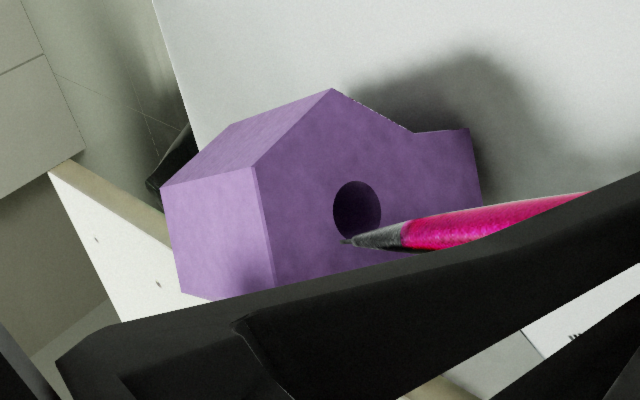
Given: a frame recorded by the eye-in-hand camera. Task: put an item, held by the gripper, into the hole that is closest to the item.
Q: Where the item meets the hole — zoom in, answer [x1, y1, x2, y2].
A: [220, 110, 470, 360]
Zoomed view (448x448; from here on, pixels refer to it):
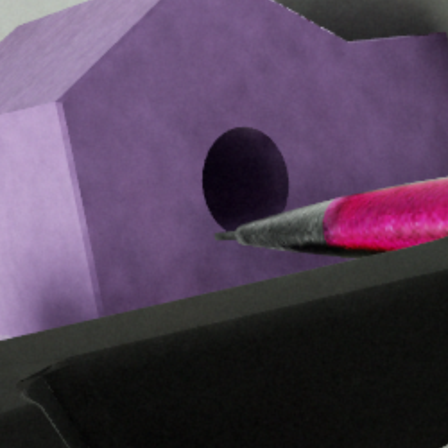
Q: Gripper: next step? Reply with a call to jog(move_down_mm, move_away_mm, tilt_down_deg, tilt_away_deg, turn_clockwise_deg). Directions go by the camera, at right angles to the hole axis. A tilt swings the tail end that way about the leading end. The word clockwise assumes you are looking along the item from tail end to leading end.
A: jog(-6.3, 5.7, 1, -1, 0)
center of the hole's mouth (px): (246, 182)
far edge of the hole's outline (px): (288, 180)
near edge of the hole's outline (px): (202, 184)
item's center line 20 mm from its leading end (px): (338, 227)
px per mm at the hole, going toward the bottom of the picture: 8.2
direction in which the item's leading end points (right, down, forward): [-0.60, 0.10, 0.79]
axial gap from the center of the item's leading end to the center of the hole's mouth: 0.8 mm
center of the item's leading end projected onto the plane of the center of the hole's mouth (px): (213, 236)
